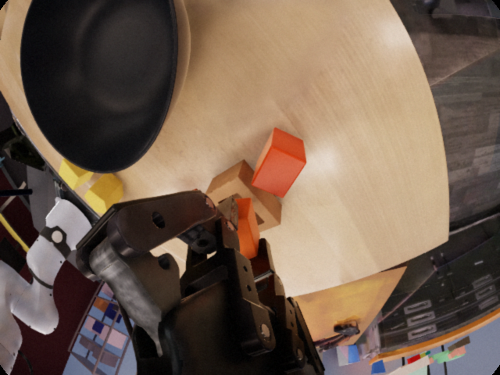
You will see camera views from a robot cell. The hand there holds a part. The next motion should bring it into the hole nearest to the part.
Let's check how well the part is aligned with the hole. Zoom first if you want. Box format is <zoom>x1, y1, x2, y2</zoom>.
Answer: <zoom>190, 120, 320, 250</zoom>
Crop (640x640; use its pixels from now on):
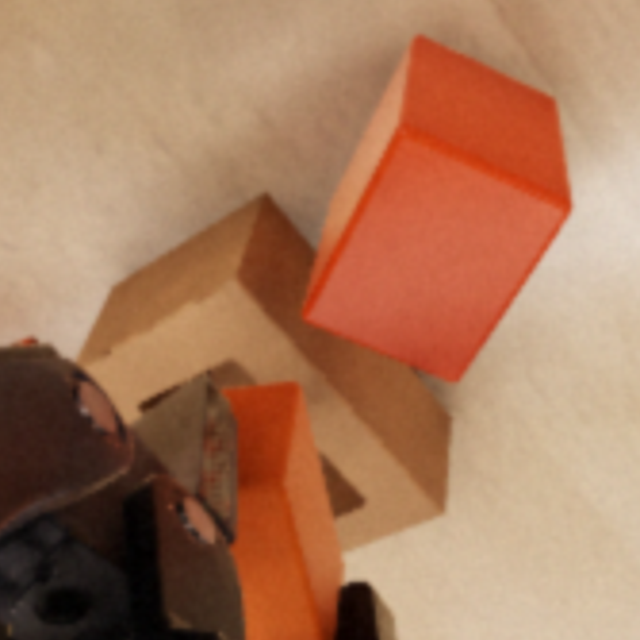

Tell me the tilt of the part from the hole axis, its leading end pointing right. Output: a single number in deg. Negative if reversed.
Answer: -1

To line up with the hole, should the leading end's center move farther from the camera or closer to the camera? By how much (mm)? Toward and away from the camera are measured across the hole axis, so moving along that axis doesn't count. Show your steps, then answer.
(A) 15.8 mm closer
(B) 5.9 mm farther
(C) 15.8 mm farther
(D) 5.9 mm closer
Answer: Leading end at [265, 484], hole at [254, 457]
Gap along the axis ≈ 20.5 mm
Pushed straight in, it lands at [286, 400]
Its miss has a component of 63.5 px closer to the camera
Scale that way ≈ 4.03 px/mm
Offset = 63.5 / 4.03 = 15.8 mm
Answer: C

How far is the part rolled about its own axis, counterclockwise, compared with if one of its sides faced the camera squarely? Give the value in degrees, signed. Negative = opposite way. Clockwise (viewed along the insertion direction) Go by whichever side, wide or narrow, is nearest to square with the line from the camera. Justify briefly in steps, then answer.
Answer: Across its leading end, its midline runs from [208, 491] to [325, 477]
Square to the camera, that would run from [206, 471] to [325, 497]
So it's rolled about 23° counterclockwise
Answer: +23

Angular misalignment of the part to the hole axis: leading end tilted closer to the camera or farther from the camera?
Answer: Farther

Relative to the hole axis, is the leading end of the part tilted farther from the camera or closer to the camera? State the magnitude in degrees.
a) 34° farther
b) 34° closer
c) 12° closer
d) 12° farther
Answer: d

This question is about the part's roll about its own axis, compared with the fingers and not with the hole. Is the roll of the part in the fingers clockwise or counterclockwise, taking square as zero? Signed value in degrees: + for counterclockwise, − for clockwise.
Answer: -21

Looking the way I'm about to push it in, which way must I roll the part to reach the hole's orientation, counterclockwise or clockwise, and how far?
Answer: Counterclockwise, 24°.

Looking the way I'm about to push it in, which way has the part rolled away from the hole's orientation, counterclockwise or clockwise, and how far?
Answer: Clockwise, 24°.
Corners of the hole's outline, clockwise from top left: [134, 406], [232, 355], [371, 505], [273, 543]
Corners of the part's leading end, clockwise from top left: [177, 391], [300, 373], [347, 568], [236, 580]
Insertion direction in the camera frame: [0.15, -0.60, 0.78]
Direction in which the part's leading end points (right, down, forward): [0.10, -0.44, 0.89]
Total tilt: 12°
